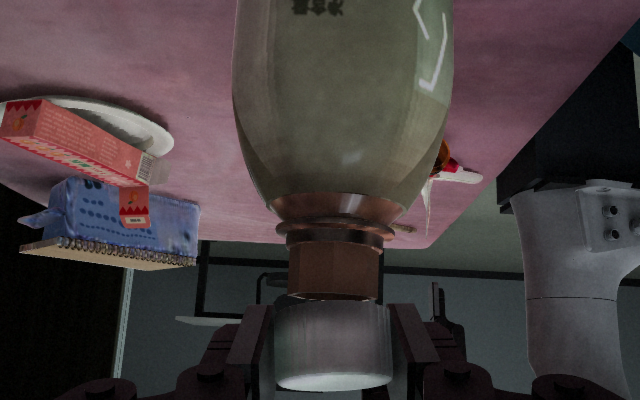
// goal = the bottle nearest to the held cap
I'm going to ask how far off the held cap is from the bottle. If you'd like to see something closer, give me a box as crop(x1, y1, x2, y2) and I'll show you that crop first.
crop(250, 230, 420, 400)
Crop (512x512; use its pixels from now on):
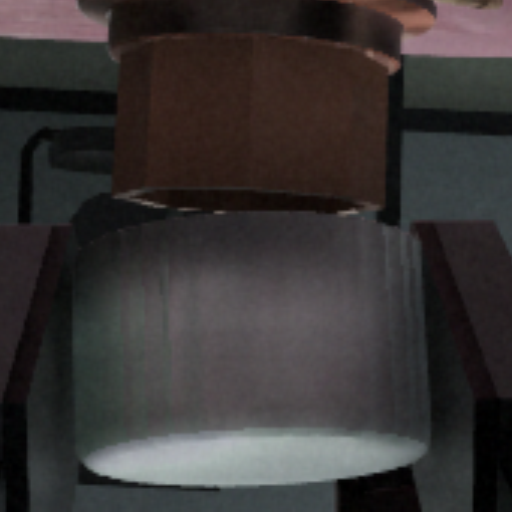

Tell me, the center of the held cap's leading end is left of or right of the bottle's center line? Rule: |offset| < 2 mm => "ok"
ok

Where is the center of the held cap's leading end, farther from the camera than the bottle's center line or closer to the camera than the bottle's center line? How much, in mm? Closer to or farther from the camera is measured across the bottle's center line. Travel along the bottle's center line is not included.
Can't tell exactly from this view: somewhere between 9.0 mm closer and 3.0 mm farther. I'd look again from closer, or from another side.

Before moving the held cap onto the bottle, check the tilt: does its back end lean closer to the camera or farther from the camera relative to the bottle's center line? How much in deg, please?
Closer, 10 deg

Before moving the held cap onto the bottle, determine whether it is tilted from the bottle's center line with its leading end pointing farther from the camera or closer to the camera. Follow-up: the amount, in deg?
Farther, 10 deg

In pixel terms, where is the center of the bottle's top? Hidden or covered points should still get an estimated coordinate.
[248, 202]

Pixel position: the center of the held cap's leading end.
[247, 257]

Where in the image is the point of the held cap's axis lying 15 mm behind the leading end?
[254, 445]

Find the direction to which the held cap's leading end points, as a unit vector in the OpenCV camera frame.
[-0.03, -0.91, 0.42]

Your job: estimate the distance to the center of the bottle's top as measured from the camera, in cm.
16.2 cm

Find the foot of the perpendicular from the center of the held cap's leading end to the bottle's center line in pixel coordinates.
[245, 263]

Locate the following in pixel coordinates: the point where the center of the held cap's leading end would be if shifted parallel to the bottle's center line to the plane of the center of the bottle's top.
[250, 194]
